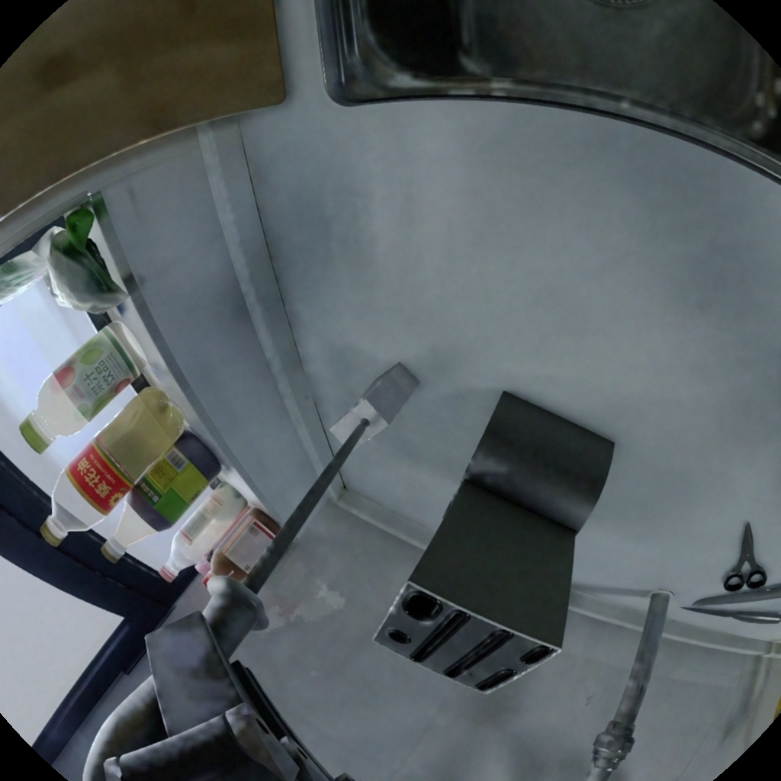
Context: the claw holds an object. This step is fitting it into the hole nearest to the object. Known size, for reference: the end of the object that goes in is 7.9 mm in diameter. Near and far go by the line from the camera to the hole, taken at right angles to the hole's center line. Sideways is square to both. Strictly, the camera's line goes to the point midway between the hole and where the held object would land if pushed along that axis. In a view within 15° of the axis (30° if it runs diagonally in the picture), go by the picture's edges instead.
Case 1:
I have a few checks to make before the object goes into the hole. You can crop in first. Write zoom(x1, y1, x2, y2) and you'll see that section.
zoom(310, 370, 410, 470)
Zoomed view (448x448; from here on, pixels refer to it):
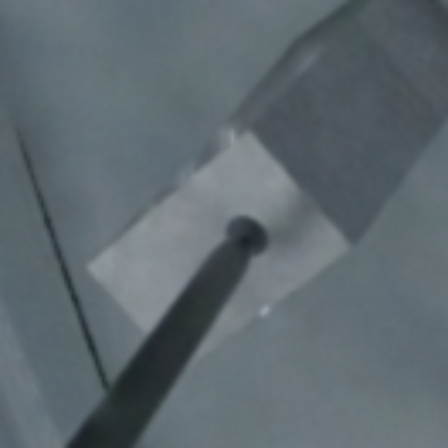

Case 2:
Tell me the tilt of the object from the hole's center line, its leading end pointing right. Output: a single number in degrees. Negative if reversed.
-3

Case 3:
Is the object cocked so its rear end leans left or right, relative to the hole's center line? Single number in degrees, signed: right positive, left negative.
3

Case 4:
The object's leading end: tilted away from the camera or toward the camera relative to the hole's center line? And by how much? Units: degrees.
away, 9 degrees

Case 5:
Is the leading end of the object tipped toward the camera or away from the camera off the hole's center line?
away

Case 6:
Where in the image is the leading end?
[244, 239]

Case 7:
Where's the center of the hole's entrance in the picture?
[246, 236]

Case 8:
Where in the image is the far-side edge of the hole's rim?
[234, 250]

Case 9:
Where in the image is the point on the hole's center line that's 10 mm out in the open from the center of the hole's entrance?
[224, 262]

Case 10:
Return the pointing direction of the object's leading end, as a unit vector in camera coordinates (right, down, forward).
[0.21, -0.32, 0.92]

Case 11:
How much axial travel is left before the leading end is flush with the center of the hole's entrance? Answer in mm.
1 mm

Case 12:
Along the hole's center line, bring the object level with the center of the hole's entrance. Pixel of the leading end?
[247, 236]
